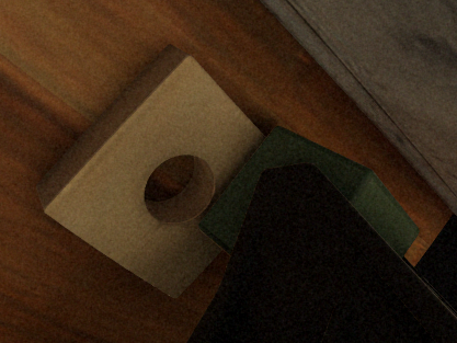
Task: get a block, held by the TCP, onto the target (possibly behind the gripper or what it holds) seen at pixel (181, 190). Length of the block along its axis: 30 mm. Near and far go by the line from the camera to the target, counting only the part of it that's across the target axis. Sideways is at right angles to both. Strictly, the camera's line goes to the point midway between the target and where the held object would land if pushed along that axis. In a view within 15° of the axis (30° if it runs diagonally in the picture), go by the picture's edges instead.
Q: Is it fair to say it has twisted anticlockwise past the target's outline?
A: Yes
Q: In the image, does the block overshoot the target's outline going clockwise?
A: No.
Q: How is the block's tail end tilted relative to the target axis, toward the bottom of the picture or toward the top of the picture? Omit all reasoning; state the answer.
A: Up
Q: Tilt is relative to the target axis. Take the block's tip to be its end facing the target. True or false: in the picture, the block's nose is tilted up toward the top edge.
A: False
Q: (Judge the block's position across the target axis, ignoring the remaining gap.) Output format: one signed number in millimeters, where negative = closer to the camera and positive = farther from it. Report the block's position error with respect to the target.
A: 19
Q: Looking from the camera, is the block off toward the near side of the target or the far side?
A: Far side
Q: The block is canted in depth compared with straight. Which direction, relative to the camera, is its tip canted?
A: Toward the camera
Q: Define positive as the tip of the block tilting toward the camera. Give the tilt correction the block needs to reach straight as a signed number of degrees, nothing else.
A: -3
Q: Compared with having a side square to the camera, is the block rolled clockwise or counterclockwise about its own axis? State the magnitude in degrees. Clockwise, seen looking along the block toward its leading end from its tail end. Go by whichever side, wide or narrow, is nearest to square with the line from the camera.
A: Clockwise, 5°
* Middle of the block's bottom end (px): [270, 203]
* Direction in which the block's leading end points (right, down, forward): [-0.61, -0.20, 0.76]
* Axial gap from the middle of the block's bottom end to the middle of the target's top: 2 mm
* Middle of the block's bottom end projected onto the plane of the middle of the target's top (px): [264, 199]
